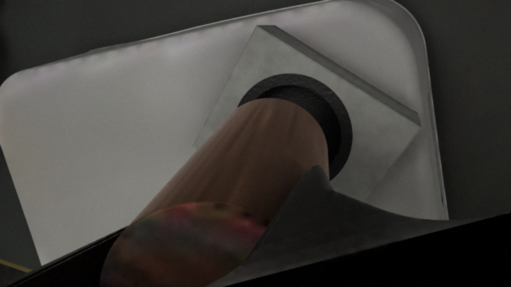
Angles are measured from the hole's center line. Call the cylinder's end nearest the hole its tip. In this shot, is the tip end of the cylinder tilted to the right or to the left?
It's tilted to the left.
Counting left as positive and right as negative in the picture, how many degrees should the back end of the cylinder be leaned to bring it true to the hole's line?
9°
